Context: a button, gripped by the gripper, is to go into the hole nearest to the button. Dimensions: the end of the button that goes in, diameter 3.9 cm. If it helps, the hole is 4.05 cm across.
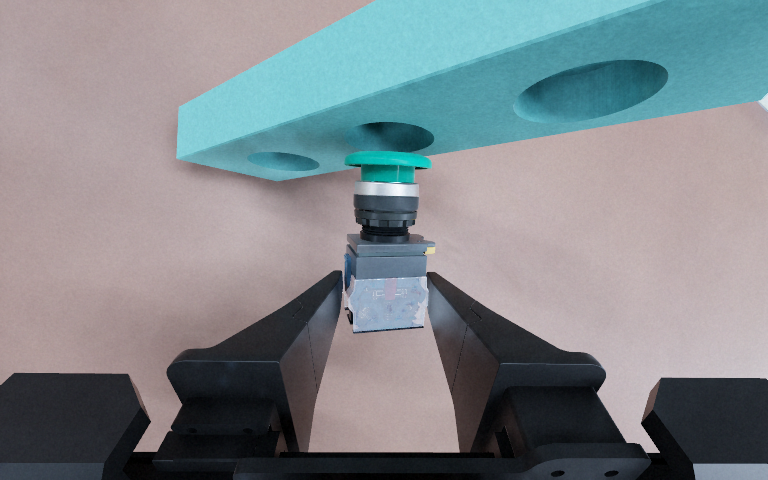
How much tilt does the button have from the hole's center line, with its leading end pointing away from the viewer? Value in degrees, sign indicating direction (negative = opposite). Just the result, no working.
-12
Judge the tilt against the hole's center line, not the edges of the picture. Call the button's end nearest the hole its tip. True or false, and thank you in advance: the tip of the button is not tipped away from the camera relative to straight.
True
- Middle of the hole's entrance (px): (388, 139)
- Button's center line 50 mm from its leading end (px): (383, 261)
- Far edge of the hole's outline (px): (388, 153)
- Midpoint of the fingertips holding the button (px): (388, 277)
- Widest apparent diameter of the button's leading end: 74 px
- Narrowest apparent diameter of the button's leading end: 7 px
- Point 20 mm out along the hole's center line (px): (387, 183)
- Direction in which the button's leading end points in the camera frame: [0.04, -0.98, -0.17]
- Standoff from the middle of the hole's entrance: 6.3 mm
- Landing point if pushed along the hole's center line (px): (388, 138)
